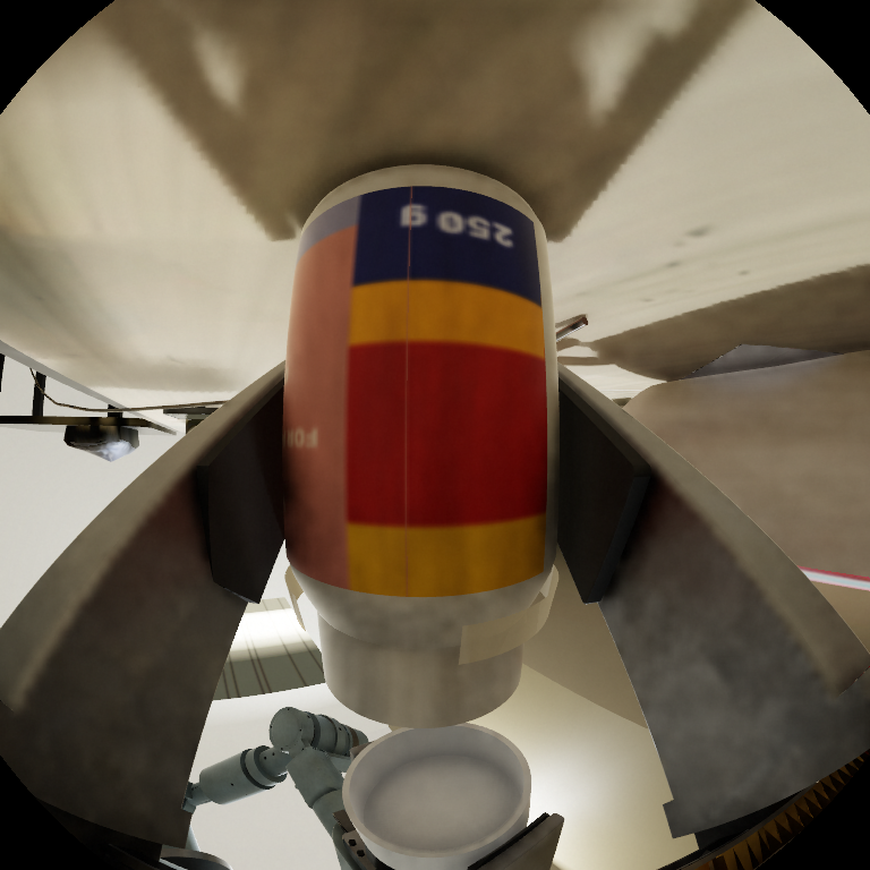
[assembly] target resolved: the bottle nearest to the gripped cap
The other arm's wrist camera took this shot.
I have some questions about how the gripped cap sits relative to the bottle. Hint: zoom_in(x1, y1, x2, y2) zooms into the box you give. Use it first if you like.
zoom_in(230, 500, 600, 870)
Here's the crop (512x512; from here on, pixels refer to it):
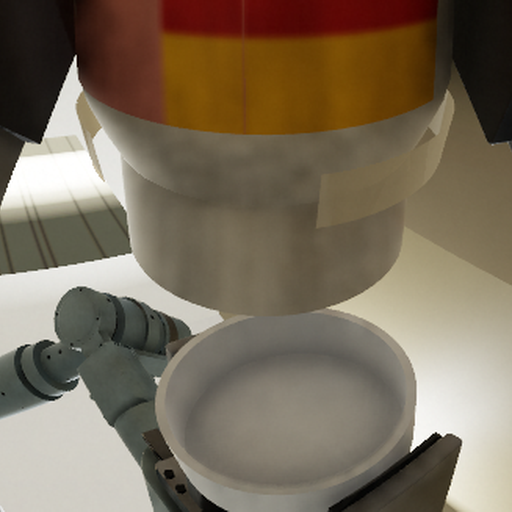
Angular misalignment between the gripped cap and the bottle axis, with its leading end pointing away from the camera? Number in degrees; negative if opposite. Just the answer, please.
-5
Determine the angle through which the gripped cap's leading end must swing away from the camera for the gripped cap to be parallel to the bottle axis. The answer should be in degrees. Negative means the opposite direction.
5
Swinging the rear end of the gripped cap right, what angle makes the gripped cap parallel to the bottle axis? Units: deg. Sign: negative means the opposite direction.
-7
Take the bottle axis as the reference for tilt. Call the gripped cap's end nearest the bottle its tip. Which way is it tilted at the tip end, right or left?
left
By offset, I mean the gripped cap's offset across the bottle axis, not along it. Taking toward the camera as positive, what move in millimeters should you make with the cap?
-4.2 mm
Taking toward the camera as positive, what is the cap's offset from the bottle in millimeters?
4.2 mm
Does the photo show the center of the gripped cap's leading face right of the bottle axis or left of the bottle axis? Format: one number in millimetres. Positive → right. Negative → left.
3.0
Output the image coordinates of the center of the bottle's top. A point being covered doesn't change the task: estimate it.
(266, 230)
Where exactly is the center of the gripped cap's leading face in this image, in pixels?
(284, 389)
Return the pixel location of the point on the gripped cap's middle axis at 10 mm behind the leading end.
(289, 412)
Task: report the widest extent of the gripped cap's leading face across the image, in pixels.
262
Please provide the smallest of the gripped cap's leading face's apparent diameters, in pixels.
186
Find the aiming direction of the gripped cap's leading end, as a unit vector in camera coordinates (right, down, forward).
[-0.11, -0.99, -0.04]
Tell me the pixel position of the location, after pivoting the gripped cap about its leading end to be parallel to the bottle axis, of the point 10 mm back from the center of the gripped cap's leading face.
(283, 414)
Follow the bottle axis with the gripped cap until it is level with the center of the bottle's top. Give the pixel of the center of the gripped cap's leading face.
(284, 242)
